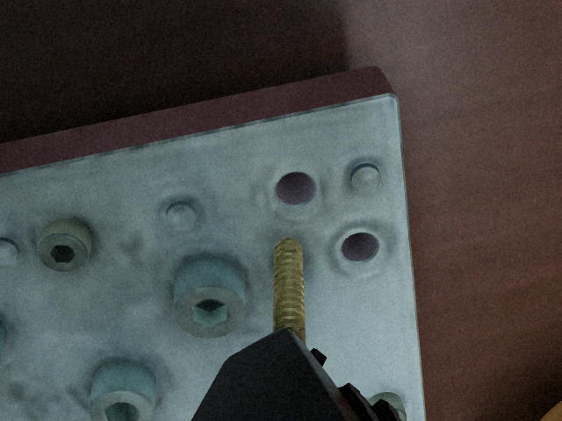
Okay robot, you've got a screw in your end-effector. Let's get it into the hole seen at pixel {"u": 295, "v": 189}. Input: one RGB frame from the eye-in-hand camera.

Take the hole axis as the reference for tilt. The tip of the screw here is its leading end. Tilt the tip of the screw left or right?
Left
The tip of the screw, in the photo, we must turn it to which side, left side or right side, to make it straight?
left
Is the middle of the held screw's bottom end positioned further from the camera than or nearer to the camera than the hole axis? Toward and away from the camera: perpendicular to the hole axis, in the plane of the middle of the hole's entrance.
Further
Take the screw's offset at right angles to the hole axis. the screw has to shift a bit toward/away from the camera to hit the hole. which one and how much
toward, 8.5 mm
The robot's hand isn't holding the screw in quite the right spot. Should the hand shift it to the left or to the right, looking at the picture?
It should shift it to the right.
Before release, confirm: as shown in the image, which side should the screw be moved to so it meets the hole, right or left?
Right
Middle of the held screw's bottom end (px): [288, 245]
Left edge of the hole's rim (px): [276, 193]
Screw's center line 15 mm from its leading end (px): [289, 307]
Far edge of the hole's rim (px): [298, 205]
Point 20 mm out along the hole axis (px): [311, 262]
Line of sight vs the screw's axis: 39 deg
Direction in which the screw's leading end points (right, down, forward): [0.00, -0.59, 0.81]
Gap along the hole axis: 3.6 mm
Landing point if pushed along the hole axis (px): [286, 233]
